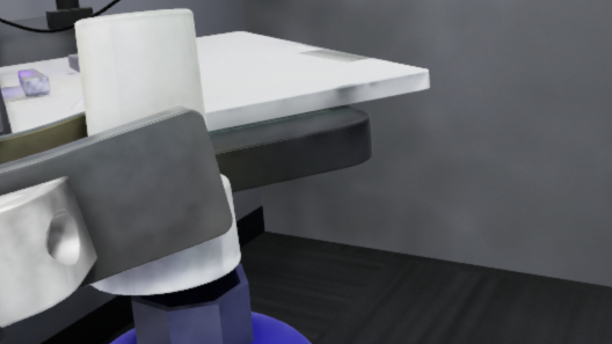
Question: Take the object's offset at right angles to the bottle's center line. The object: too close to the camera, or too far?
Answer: Too close

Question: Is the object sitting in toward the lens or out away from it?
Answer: in

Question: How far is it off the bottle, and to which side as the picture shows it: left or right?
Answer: 4.1 mm to the left

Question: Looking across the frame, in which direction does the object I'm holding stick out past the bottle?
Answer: To the left.

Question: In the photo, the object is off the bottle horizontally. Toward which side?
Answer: The left side

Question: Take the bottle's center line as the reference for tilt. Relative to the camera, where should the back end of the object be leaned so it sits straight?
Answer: Toward the camera
